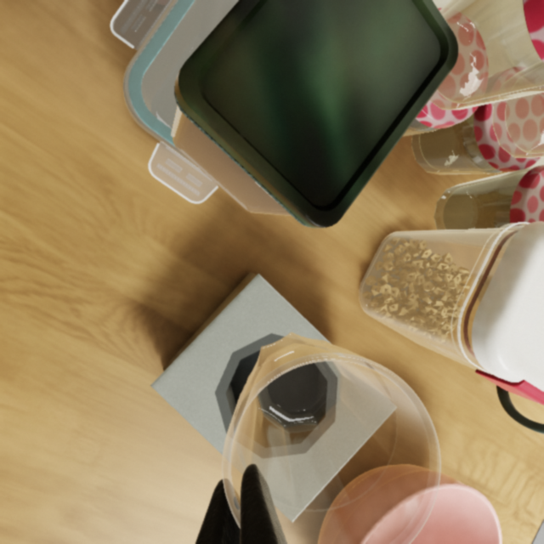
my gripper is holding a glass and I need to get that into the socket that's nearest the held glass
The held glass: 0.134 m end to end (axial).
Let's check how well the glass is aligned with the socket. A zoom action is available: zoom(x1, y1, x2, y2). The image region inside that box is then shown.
zoom(130, 260, 380, 510)
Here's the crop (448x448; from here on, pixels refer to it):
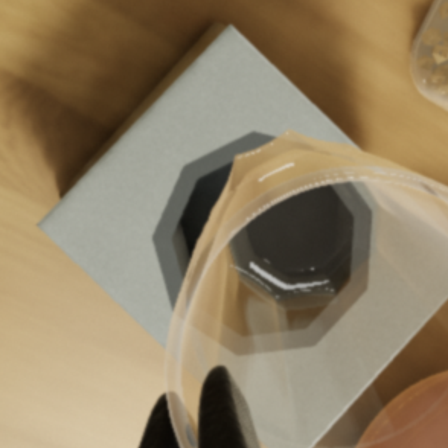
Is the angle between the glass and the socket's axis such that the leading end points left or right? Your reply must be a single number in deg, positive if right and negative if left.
0
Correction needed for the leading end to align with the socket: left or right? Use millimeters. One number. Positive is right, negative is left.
-16
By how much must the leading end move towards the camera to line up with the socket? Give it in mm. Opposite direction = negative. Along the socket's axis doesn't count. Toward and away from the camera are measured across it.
-8
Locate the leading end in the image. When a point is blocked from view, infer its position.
(297, 214)
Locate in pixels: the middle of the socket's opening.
(264, 243)
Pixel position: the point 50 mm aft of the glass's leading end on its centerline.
(313, 251)
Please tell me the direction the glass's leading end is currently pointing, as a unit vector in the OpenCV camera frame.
[-0.04, 0.04, 1.00]
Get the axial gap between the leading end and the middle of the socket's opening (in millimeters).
2 mm
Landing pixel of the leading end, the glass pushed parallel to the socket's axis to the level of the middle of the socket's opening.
(297, 213)
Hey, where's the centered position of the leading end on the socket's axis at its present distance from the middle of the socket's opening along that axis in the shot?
(265, 245)
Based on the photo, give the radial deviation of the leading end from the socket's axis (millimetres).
18 mm
